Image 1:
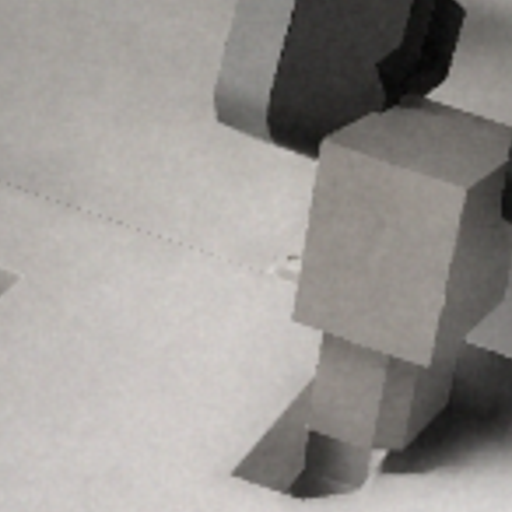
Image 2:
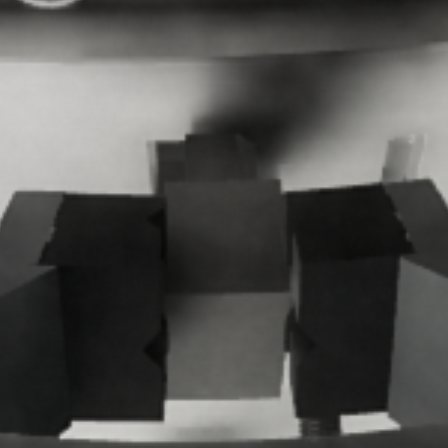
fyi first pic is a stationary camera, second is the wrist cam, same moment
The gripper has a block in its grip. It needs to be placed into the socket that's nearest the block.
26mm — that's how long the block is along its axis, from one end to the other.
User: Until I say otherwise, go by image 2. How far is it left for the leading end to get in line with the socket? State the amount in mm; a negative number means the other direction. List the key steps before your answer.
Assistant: Leading end at x=219, y=181, socket at x=190, y=184
Gap along the axis ≈ 2.3 mm
Pushed straight in, it lands at x=219, y=166
Its miss has a component of 29.0 px right
Scale that way ≈ 8.03 px/mm
Offset = 29.0 / 8.03 = 3.6 mm
=> 3.6
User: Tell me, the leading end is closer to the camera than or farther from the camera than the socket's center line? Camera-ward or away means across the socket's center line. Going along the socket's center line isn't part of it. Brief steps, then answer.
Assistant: Image 2: leading end at x=219, y=181, socket at x=190, y=184
Image 1: leading end at x=383, y=412, socket at x=326, y=441
Let g be the gap along the axis, d the offset away from image 2's camera, and s the offset to the right in image 2
s ≈ 3.6 mm
In image 2 it looks -0.4 mm out along the axis: 0.82 g + 0.57 d - 0.01 s = -0.4
In image 1 it looks 3.4 mm out along the axis: 0.83 g - 0.54 d - 0.17 s = 3.4
Solving: g = 2.3 mm, d = -3.9 mm
=> Closer
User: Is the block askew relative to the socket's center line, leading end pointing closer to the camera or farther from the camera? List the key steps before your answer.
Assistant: If it were straight, the block would be seen about 55° from end-on
It's seen about 46° from end-on
Its back end leans 55 - 46 = 9° closer to the camera, so its leading end points farther from the camera
=> Farther
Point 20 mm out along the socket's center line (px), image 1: x=352, y=245
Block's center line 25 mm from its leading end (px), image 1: x=435, y=147
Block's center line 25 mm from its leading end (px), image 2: x=224, y=345
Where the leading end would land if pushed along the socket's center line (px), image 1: x=379, y=433
